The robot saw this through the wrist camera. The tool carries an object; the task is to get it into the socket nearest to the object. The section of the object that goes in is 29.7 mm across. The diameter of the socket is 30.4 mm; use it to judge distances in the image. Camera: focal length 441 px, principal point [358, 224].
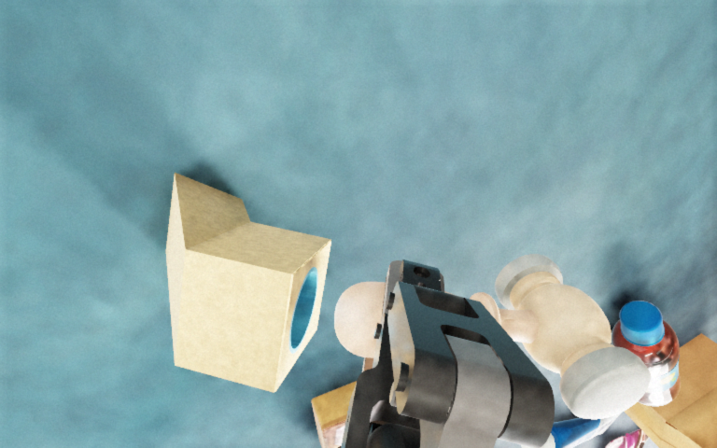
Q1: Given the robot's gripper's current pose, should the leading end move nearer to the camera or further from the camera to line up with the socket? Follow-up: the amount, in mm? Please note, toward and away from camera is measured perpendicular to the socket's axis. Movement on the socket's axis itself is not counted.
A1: 2.4 mm nearer

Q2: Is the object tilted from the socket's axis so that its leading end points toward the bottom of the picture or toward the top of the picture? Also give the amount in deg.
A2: 11 degrees down

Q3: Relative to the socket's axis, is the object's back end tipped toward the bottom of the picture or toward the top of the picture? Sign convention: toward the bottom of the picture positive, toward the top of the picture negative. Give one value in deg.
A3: -11

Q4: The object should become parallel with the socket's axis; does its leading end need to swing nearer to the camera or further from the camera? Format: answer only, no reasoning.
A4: further

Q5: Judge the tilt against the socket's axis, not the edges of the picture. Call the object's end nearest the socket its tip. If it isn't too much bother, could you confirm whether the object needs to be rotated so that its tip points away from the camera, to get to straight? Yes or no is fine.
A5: Yes

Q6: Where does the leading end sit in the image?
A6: [335, 317]

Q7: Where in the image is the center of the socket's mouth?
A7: [304, 309]

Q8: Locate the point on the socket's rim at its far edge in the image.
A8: [312, 311]

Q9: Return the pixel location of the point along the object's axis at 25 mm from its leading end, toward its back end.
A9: [395, 320]

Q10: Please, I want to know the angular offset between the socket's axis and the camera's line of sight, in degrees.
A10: 78

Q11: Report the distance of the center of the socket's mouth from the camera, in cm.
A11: 17.7 cm

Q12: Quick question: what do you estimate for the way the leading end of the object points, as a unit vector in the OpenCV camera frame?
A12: [-0.96, -0.10, -0.25]

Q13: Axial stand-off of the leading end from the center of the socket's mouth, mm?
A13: 12.3 mm

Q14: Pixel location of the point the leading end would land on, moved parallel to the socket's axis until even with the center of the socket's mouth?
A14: [305, 310]

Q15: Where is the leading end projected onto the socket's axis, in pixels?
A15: [334, 316]
